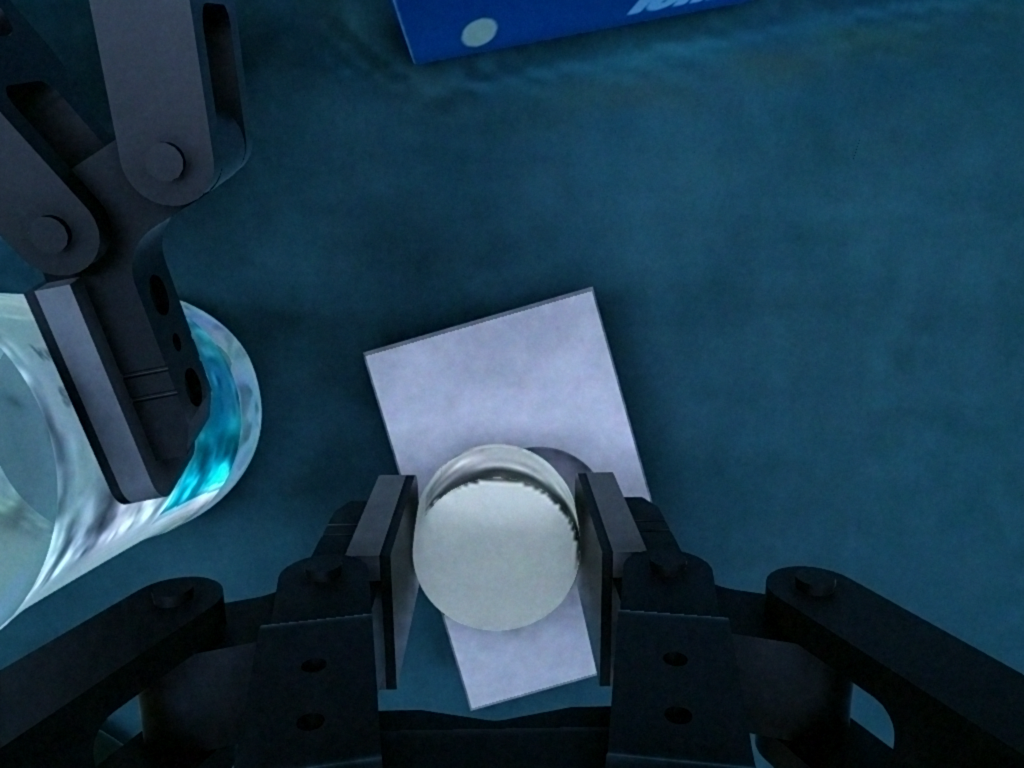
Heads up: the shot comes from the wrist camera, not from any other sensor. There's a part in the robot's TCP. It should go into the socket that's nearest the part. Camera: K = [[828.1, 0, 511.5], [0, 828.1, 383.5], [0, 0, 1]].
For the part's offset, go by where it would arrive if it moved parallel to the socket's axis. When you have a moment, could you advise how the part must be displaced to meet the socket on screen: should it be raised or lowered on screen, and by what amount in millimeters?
Lowered, 7.6 mm

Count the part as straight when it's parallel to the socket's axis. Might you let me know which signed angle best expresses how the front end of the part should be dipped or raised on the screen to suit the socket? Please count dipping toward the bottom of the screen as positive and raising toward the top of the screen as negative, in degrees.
+9°

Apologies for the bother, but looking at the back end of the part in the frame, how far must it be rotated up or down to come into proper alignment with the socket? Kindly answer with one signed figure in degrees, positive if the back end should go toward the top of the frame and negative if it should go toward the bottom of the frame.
+9°

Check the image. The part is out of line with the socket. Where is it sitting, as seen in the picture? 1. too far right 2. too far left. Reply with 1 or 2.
2

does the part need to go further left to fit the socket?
no
